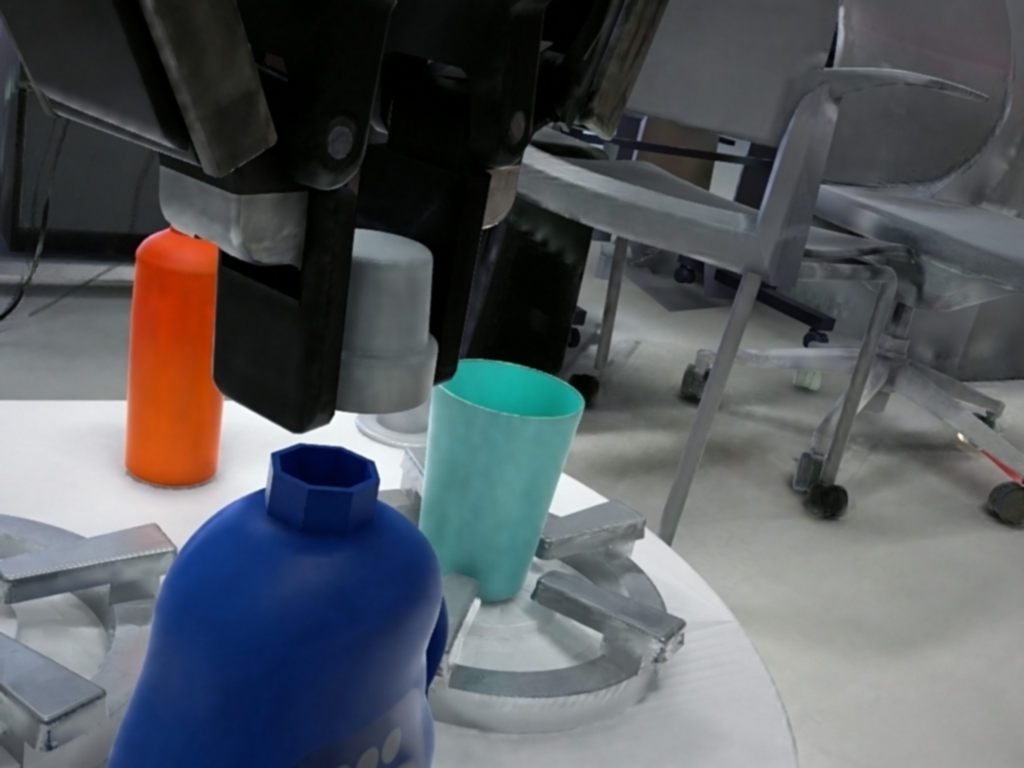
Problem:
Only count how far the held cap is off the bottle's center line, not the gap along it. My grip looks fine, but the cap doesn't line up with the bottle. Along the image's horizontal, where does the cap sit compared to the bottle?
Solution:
To the right of it.
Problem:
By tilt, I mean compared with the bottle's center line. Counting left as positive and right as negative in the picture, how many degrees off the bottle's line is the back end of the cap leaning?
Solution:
2°
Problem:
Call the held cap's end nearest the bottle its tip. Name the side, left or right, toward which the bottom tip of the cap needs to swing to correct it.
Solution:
left
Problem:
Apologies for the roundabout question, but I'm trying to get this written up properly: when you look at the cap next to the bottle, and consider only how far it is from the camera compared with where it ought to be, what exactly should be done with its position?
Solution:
Move it farther from the camera
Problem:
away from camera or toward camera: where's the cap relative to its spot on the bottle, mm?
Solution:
toward camera, 9 mm
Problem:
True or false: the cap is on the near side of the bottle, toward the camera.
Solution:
True
